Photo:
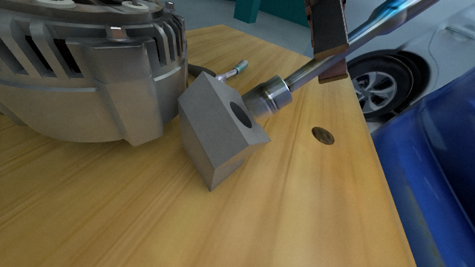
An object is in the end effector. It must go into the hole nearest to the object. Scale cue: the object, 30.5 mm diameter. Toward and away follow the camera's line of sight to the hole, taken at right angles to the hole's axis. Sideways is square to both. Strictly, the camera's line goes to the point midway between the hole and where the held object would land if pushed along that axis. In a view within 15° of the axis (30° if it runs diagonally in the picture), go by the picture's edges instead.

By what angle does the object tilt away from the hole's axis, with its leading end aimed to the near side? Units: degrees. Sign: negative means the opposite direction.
7

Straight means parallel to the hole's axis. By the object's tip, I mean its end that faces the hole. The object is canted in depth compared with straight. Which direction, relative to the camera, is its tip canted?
Toward the camera

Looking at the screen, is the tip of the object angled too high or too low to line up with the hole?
Too high

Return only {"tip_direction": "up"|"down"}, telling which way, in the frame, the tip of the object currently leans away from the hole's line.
{"tip_direction": "up"}

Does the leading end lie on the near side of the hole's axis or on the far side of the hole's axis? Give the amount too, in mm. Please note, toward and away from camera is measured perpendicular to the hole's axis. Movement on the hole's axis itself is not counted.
Unclear from this view: somewhere between 4.0 mm to the near side and 11.0 mm to the far side. I'd look again from closer, or from another side.
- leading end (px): (249, 110)
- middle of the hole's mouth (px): (241, 114)
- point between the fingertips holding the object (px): (331, 63)
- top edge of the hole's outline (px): (230, 101)
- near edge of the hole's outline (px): (237, 118)
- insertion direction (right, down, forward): [-0.74, 0.57, 0.37]
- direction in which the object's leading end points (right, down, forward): [-0.83, 0.49, 0.25]
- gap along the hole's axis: 8.9 mm
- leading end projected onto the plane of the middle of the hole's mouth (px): (242, 115)
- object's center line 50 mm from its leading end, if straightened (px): (297, 71)
